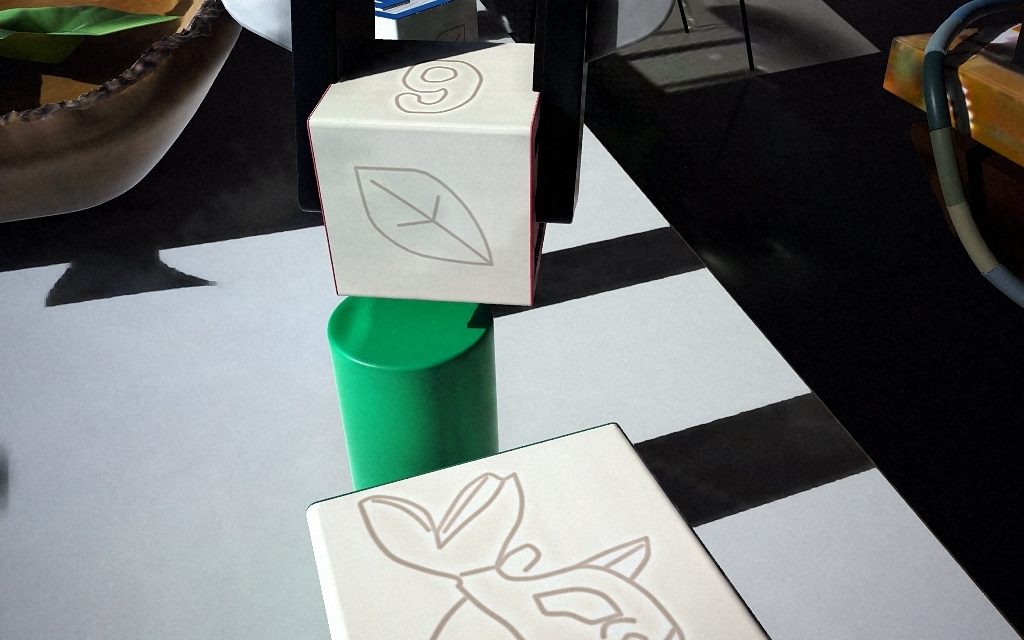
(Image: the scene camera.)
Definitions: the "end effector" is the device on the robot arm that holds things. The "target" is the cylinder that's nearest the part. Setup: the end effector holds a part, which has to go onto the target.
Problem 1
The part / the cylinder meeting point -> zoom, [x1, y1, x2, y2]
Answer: [230, 0, 740, 510]
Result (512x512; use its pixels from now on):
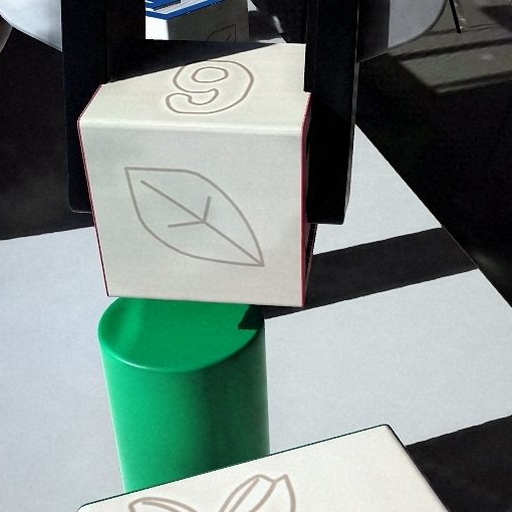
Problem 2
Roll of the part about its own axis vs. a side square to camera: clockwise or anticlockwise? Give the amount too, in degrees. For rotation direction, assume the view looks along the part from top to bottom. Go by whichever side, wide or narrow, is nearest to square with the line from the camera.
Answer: 12 degrees clockwise
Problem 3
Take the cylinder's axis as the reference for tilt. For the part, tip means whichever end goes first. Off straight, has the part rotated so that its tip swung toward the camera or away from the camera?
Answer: Away from the camera
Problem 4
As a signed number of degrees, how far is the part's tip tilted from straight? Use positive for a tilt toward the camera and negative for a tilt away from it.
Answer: -5°
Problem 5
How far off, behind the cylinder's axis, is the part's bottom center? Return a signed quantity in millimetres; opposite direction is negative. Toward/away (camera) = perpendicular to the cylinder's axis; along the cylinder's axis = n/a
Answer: 0.3
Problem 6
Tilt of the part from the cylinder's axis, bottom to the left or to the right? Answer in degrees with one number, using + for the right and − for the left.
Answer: 0
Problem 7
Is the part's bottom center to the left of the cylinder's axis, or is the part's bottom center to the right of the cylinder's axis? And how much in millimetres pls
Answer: 7.6 mm right
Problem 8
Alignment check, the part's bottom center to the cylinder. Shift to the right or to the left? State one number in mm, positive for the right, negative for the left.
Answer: -7.6
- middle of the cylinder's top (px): [181, 318]
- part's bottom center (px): [221, 250]
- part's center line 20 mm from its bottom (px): [213, 141]
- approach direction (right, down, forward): [0.02, 0.83, 0.55]
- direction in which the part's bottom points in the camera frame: [0.01, 0.78, 0.63]
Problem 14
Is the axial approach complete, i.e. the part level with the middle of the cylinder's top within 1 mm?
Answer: no
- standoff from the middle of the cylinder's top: 12.4 mm
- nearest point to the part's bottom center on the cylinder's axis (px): [175, 255]
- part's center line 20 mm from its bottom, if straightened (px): [213, 136]
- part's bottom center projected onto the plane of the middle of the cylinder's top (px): [225, 313]
